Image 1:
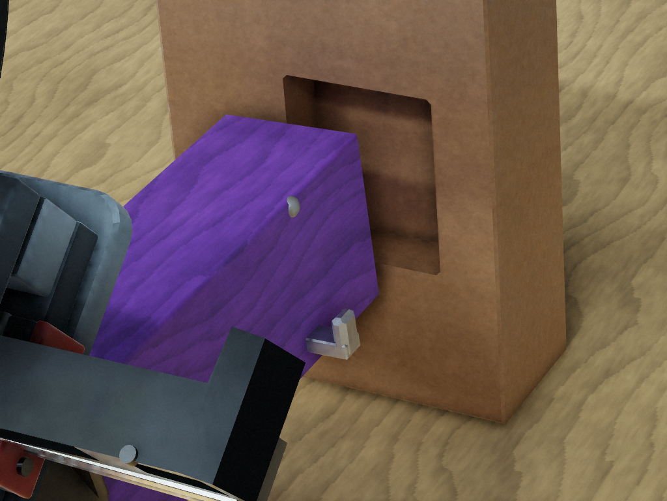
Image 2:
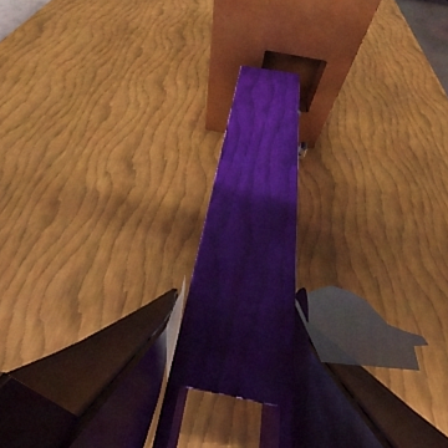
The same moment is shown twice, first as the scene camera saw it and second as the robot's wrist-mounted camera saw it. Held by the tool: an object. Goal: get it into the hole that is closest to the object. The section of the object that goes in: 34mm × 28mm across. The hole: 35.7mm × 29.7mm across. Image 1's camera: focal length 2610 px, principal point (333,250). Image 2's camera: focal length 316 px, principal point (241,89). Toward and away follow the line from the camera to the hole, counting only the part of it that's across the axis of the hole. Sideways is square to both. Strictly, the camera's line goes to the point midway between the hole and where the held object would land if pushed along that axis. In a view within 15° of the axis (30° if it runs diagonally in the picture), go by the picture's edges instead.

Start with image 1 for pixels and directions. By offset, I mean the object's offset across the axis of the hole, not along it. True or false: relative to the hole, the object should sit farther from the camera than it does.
False

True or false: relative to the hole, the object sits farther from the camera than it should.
True

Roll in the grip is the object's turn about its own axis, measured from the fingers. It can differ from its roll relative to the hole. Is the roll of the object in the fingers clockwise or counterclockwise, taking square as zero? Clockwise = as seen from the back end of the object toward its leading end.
counterclockwise

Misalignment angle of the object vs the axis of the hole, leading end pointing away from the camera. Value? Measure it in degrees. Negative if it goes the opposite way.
-2

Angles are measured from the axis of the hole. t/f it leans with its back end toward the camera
false

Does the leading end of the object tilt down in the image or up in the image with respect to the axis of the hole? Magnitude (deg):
1 deg up

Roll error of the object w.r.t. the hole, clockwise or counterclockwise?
counterclockwise

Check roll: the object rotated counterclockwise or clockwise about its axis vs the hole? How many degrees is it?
3 deg counterclockwise

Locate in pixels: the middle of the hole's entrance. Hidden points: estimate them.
(361,175)

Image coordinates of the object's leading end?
(303,204)

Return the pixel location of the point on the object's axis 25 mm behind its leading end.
(233,272)

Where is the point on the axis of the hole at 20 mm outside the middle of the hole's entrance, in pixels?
(309,227)

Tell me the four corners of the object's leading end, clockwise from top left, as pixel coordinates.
(224,111), (359,131), (381,295), (251,271)

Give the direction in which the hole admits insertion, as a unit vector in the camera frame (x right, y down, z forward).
[0.47, -0.47, 0.75]

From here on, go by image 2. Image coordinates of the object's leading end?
(265,94)

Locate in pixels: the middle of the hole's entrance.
(287,83)

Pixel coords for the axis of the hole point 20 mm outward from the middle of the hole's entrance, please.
(287,112)

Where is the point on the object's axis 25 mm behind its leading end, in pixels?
(260,132)

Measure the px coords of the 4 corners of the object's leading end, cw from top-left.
(241,64), (300,73), (287,120), (236,112)

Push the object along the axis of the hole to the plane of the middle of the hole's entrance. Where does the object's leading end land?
(266,88)

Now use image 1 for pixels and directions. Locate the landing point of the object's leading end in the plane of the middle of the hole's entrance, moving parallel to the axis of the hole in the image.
(315,192)
